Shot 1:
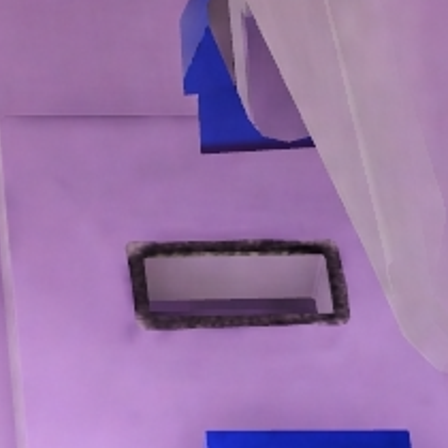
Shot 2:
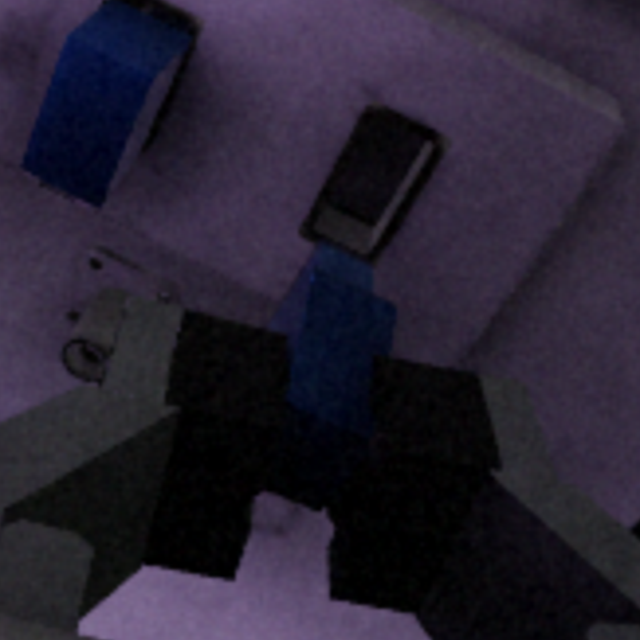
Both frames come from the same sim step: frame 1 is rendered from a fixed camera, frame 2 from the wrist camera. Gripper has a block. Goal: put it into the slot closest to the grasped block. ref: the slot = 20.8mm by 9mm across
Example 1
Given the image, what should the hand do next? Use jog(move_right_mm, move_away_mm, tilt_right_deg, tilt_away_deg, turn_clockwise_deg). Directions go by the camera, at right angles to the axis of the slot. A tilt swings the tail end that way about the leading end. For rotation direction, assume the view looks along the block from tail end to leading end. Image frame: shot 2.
jog(3.5, -0.3, -8, 6, -3)
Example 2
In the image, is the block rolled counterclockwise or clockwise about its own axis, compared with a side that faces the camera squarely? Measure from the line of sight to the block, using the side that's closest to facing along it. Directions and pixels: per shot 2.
Clockwise
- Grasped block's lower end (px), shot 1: [286, 129]
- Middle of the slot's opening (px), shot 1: [239, 283]
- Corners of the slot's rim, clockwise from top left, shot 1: [142, 253], [325, 249], [336, 313], [150, 317]
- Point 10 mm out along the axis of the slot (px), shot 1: [249, 226]
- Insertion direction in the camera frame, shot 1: [-0.14, 0.62, 0.78]
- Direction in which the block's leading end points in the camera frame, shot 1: [0.01, 0.69, 0.72]
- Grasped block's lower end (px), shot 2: [307, 311]
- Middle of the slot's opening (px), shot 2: [371, 189]
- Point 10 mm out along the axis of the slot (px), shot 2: [362, 226]
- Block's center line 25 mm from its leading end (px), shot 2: [304, 454]
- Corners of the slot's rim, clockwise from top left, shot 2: [376, 114], [436, 145], [367, 259], [310, 231]
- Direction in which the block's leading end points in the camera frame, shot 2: [0.02, -0.38, 0.92]
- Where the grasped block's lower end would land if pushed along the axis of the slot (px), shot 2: [346, 184]
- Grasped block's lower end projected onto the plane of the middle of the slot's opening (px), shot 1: [251, 307]
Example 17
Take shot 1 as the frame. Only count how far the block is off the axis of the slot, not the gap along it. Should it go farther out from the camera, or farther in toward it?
Farther out from the camera, 3 mm.
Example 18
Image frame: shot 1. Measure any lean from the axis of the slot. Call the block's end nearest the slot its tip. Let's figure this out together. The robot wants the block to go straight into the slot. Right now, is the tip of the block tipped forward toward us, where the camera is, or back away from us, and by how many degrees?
Forward toward us, 5 degrees.
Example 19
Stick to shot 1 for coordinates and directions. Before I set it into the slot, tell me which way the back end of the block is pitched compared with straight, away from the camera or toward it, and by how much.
Away from the camera by 5°
